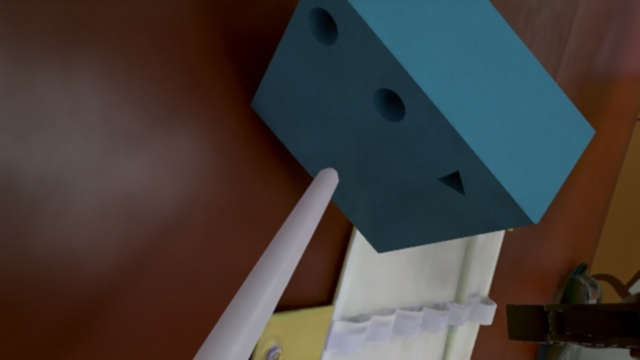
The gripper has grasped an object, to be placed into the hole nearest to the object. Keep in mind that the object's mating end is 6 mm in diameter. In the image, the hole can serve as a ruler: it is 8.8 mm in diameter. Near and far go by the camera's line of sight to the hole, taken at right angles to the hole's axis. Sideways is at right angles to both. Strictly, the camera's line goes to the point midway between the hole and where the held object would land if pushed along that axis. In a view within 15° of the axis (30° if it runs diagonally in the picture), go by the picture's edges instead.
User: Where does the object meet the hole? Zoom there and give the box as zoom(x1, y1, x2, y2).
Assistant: zoom(190, 40, 460, 310)
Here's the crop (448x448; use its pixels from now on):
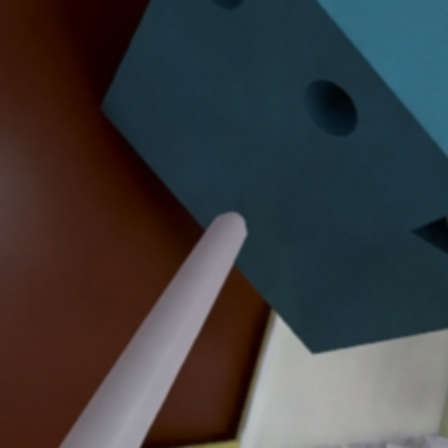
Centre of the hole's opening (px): [330, 108]
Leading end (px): [235, 219]
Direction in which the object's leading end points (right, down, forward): [0.43, -0.71, 0.56]
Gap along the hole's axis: 21.6 mm
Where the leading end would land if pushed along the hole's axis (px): [335, 128]
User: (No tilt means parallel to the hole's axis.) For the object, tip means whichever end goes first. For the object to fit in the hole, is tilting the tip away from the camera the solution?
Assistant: No
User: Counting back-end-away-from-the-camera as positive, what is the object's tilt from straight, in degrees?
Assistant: -9 degrees
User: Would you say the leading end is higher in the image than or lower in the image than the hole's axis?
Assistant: Lower
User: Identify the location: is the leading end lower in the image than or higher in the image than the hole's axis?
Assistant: Lower
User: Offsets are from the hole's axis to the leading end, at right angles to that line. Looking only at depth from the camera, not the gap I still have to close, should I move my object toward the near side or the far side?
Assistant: Toward the near side.
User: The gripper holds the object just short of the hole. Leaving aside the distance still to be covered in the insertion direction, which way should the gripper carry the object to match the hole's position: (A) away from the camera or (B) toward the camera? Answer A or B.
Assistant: B
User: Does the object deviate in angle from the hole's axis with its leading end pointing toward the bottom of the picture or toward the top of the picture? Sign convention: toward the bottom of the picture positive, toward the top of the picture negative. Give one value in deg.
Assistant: -14
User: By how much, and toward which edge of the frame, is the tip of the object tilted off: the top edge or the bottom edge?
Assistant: 14° toward the top edge
